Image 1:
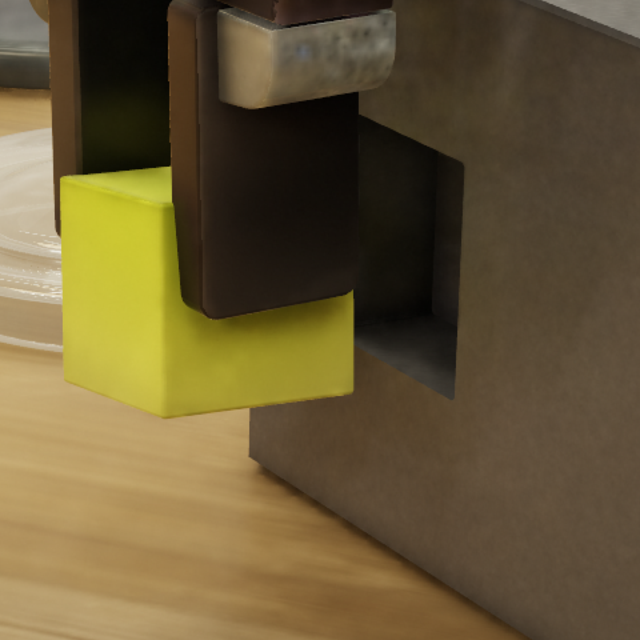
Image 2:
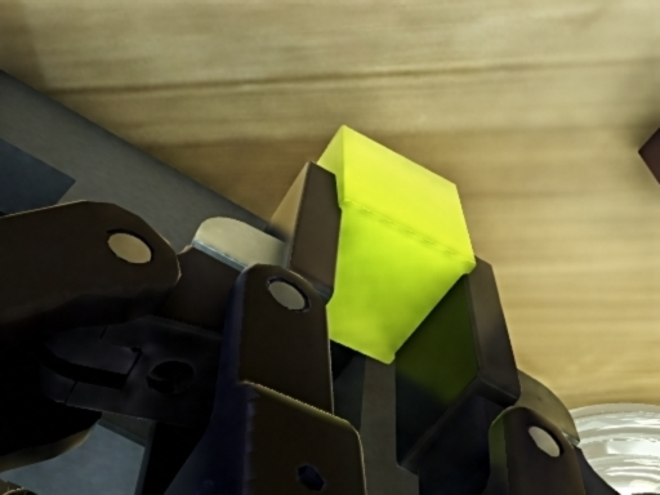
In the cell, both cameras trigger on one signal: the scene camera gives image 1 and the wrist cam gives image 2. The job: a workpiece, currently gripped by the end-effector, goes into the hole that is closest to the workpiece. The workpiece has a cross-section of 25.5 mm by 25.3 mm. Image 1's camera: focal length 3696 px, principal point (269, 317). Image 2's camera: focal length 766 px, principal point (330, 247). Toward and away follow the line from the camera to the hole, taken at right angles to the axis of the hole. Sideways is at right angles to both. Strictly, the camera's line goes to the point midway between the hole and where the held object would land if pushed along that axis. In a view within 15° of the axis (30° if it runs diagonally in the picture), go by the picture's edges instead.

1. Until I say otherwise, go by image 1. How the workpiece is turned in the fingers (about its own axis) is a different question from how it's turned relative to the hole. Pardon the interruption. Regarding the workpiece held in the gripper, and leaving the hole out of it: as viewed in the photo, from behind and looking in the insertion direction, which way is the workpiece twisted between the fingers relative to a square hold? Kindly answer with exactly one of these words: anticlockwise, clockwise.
anticlockwise
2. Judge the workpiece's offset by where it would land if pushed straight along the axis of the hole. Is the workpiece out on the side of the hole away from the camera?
No
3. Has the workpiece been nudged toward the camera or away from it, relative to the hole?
Toward it
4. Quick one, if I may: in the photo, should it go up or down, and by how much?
Up, 1.2 mm
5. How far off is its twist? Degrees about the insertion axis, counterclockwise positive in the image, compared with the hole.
+7
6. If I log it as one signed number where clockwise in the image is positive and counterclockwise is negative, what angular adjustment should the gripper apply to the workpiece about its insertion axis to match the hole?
7°
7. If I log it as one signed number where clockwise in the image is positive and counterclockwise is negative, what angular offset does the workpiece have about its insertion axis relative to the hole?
-7°
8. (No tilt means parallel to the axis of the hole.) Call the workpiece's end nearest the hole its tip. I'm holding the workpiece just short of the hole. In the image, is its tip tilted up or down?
Down
